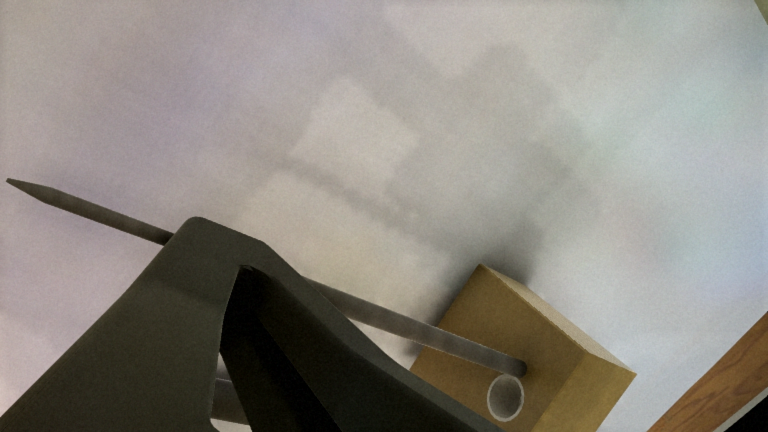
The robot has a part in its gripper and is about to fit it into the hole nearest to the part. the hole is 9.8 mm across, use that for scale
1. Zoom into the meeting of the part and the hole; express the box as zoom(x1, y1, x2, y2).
zoom(400, 262, 570, 432)
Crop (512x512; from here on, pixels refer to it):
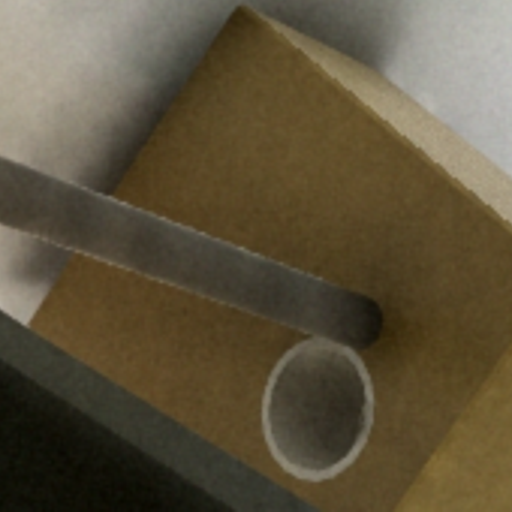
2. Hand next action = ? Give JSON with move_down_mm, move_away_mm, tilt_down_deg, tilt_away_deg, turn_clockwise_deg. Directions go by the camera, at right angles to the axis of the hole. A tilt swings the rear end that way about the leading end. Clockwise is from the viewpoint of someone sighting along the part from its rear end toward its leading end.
{"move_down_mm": 7.5, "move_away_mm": 2.4, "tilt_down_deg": 0, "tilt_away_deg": 1, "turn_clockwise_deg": 0}
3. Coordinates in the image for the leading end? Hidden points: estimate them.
[360, 322]
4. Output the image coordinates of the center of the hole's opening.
[316, 407]
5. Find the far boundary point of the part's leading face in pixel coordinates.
[339, 316]
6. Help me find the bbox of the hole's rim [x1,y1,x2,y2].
[269, 346, 365, 470]
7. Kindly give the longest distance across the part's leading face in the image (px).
55
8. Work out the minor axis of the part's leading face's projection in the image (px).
44
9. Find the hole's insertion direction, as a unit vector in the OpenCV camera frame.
[0.75, 0.38, 0.54]
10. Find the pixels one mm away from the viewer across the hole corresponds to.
9.9
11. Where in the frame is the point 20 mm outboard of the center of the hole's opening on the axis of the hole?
[146, 353]
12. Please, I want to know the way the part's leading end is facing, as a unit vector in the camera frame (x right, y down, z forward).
[0.74, 0.38, 0.55]
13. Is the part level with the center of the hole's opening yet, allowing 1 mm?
Yes
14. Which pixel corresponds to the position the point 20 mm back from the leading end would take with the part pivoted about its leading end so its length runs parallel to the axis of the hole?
[193, 260]
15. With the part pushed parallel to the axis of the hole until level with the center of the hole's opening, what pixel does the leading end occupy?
[364, 324]
